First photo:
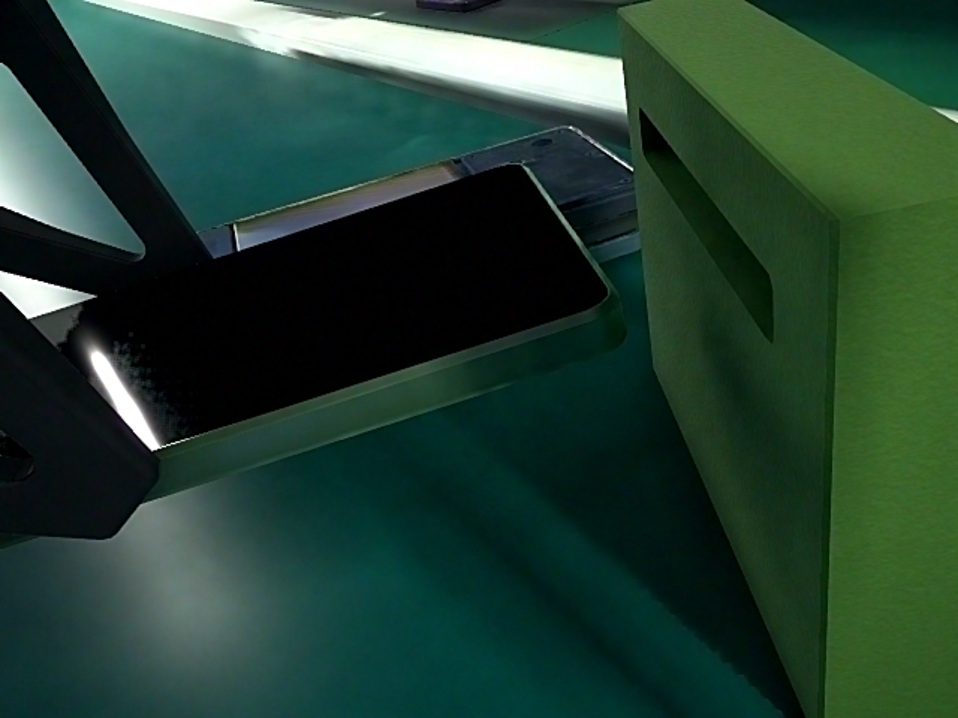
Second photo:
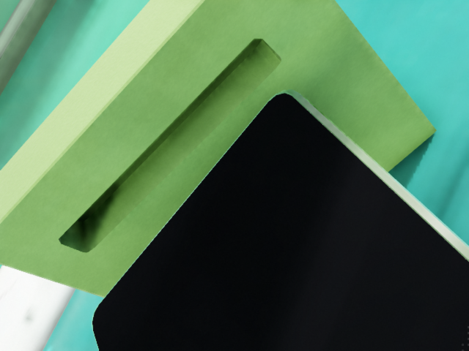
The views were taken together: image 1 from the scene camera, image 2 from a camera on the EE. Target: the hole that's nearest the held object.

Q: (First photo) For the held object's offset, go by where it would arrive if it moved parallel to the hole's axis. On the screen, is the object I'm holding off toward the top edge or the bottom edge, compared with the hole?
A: bottom
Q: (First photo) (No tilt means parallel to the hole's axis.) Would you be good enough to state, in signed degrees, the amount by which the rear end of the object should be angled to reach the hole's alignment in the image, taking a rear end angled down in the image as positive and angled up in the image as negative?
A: -6.6°
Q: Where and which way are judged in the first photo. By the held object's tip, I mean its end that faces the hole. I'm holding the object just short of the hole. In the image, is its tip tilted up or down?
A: Up
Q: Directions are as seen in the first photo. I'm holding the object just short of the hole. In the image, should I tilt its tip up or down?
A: Down
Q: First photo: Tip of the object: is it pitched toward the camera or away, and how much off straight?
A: Away, 3.0°
